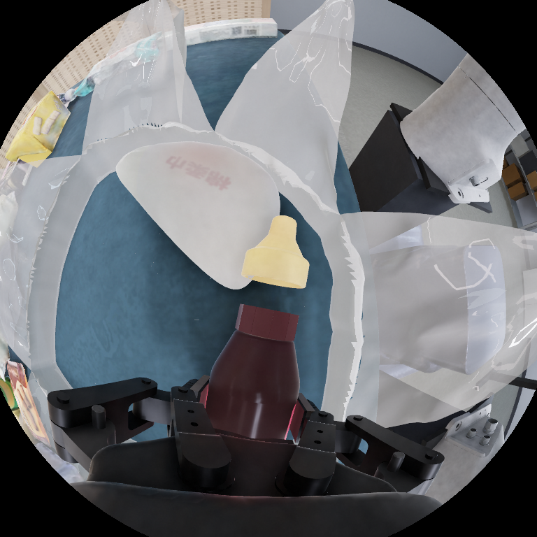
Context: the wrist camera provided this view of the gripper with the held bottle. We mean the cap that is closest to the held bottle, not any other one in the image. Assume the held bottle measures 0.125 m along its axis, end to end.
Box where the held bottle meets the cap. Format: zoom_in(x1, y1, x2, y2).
zoom_in(180, 250, 400, 470)
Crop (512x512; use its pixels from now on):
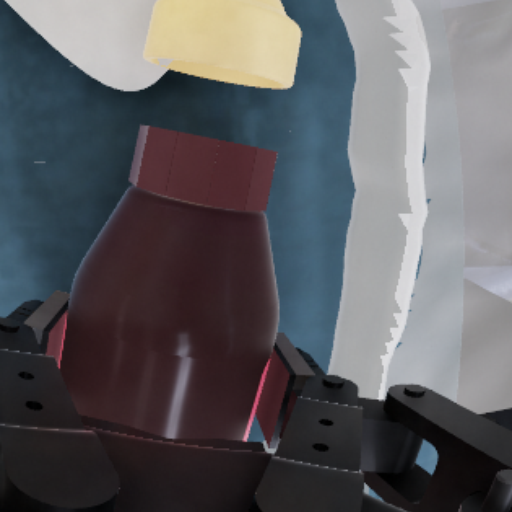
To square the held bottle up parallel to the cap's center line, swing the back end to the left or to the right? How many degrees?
0 degrees
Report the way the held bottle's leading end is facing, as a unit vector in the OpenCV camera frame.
[0.20, -0.96, 0.22]
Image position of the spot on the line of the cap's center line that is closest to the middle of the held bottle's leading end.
[204, 137]
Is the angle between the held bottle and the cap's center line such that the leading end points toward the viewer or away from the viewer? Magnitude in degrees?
away, 3 degrees
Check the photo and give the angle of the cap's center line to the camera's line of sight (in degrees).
85 degrees
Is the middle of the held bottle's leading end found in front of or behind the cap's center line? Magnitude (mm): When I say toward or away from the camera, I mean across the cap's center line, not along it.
Unclear from this view: somewhere between 11.0 mm in front and 9.0 mm behind. A closer look or another angle would help.
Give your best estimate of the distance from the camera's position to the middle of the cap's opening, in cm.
13.3 cm
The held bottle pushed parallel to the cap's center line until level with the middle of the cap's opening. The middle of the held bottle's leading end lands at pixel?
[223, 72]
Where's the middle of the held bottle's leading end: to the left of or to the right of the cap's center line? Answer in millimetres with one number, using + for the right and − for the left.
1.6
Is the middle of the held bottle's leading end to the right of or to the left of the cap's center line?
right
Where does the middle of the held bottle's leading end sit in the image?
[209, 139]
